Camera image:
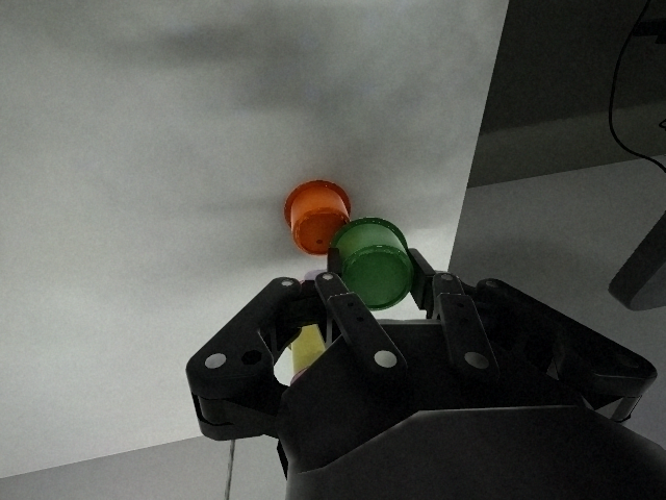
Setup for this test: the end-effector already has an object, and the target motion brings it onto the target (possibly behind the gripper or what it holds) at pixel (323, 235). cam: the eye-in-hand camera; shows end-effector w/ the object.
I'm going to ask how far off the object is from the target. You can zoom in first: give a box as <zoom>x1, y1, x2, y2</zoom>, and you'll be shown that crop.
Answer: <zoom>250, 160, 470, 380</zoom>
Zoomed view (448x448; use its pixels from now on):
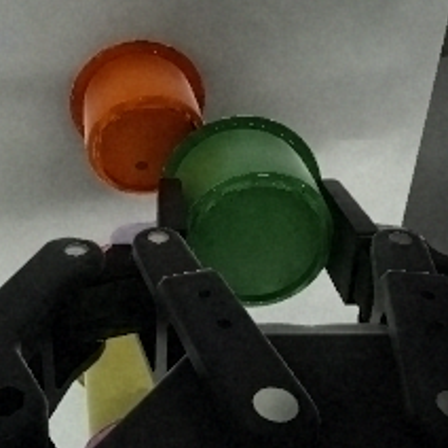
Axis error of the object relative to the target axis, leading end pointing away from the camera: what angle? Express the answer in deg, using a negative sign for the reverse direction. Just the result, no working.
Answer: +17
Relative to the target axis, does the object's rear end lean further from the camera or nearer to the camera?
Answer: nearer
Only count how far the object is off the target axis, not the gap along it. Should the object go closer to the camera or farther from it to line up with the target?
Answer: Closer
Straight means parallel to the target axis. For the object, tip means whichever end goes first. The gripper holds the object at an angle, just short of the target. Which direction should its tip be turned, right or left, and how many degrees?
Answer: Left, 3 degrees
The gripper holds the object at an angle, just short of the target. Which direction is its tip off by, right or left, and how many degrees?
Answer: Right, 3 degrees
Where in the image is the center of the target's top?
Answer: (148, 152)
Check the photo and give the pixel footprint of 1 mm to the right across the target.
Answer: 3.0
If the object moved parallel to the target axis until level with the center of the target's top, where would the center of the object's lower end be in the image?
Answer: (231, 172)
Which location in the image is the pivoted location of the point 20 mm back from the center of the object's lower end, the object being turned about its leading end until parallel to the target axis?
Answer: (255, 234)
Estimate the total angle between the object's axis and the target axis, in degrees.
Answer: 18
